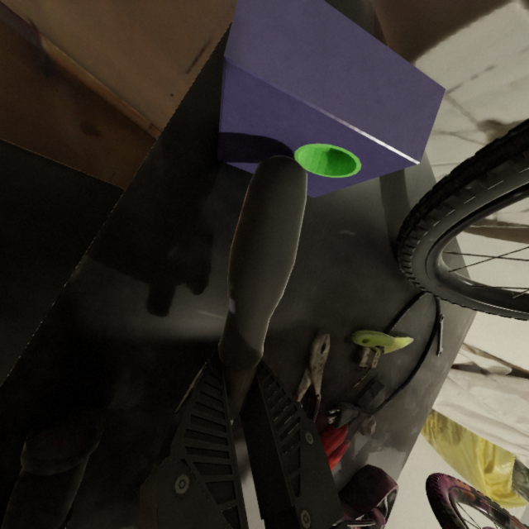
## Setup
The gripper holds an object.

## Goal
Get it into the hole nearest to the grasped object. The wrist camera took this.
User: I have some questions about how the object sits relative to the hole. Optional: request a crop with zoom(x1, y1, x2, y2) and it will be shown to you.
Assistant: zoom(150, 20, 480, 350)
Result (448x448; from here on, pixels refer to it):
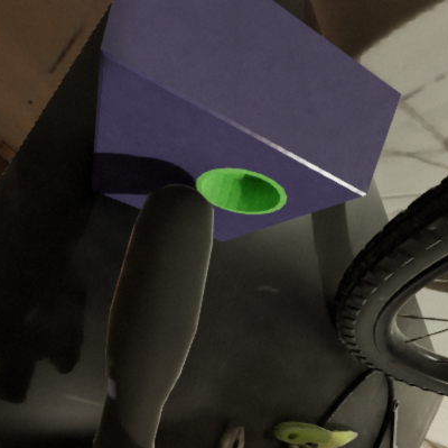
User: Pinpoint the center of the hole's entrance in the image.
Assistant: (239, 194)
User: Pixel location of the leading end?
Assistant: (184, 192)
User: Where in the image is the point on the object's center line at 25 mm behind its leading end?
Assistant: (166, 259)
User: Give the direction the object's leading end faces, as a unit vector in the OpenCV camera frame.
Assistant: [0.26, -0.96, -0.09]
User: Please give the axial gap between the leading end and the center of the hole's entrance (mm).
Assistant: 5.0
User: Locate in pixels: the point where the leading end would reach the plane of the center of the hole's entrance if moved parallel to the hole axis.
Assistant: (188, 179)
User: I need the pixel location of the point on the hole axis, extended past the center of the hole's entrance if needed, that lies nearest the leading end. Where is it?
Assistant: (235, 207)
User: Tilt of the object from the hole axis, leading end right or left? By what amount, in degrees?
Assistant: 1° left
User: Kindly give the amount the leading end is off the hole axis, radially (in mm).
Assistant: 19.5
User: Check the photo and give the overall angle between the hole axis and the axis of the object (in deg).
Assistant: 1
